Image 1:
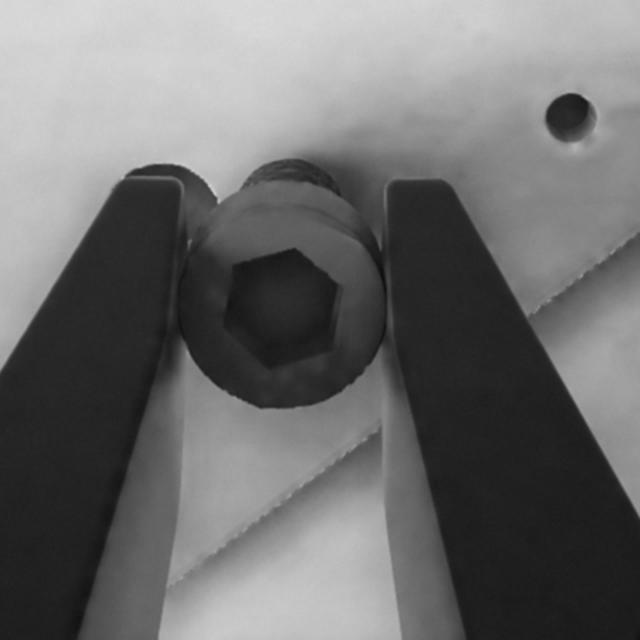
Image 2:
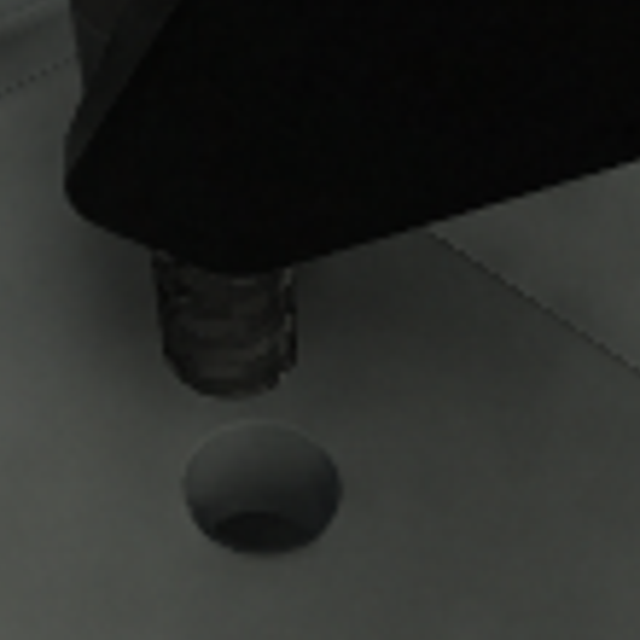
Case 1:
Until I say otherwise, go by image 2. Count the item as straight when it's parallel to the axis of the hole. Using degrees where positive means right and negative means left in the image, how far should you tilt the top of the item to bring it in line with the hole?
4°

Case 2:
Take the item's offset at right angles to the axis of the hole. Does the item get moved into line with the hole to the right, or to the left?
right

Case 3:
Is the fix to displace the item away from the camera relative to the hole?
No
